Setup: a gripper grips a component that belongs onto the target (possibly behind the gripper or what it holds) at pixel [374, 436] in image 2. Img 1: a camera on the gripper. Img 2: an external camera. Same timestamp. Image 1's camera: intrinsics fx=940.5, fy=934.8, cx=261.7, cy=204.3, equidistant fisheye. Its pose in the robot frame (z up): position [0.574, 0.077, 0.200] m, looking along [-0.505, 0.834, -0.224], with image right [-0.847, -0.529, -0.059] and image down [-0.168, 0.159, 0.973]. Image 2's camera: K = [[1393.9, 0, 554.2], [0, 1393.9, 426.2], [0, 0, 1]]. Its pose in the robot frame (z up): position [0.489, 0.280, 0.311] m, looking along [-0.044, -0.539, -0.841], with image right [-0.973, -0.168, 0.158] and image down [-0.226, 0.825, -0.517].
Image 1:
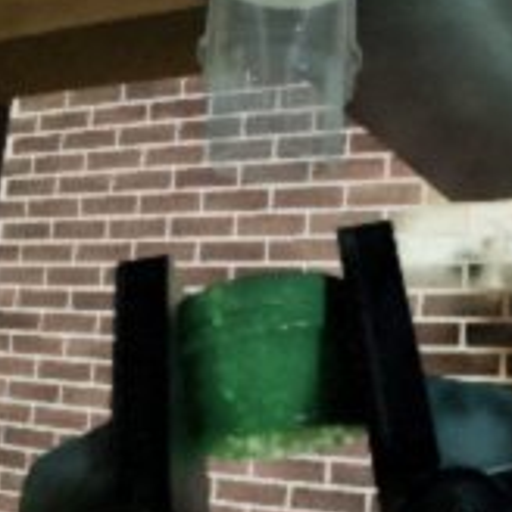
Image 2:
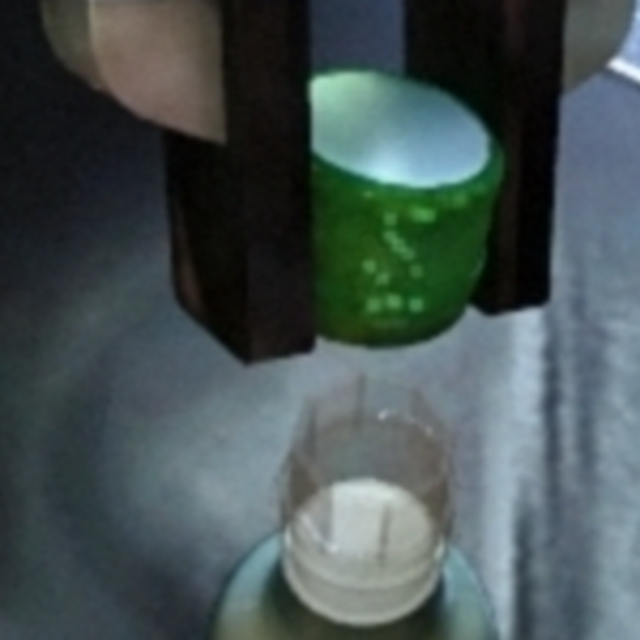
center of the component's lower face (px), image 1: [263, 304]
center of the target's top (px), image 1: [272, 166]
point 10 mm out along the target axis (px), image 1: [268, 231]
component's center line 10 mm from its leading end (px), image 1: [273, 374]
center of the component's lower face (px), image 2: [359, 275]
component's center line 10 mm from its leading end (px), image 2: [374, 204]
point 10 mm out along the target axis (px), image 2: [378, 393]
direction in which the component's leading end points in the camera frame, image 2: [-0.26, 0.71, 0.66]
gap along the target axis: 2.2 cm
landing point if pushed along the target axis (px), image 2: [352, 381]
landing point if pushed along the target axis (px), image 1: [272, 150]
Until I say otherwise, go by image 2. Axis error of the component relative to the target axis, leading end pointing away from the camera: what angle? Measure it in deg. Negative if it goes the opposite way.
-15
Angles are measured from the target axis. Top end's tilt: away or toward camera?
away
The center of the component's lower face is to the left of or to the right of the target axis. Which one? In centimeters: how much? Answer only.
0.3 cm left
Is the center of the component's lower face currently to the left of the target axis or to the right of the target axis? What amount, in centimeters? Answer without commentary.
0.3 cm left
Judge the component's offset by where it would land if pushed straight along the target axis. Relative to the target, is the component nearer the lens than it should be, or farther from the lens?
Farther
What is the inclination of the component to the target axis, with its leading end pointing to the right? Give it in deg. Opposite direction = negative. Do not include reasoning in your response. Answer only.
-6
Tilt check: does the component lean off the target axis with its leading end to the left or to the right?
left
